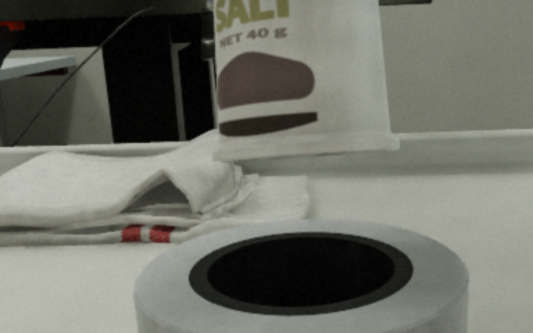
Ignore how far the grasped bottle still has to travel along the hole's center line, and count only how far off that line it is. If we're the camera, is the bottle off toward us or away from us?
away from us
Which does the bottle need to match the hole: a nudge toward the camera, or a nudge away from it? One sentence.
It needs a nudge toward the camera.
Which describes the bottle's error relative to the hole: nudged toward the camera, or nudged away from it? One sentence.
It's nudged away from the camera.
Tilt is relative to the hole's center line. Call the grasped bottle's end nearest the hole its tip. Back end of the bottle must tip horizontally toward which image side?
Right
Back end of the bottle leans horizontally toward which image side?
Left
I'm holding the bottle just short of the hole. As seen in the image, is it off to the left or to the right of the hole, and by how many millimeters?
To the right, 2.4 mm
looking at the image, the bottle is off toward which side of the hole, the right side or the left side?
the right side
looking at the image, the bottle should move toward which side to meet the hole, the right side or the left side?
the left side
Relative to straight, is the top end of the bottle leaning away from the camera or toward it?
It leans 13 degrees away from the camera.
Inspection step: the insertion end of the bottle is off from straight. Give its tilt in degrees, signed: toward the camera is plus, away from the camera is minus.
13°
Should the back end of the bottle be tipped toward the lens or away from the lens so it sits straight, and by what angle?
Toward the lens, 13°
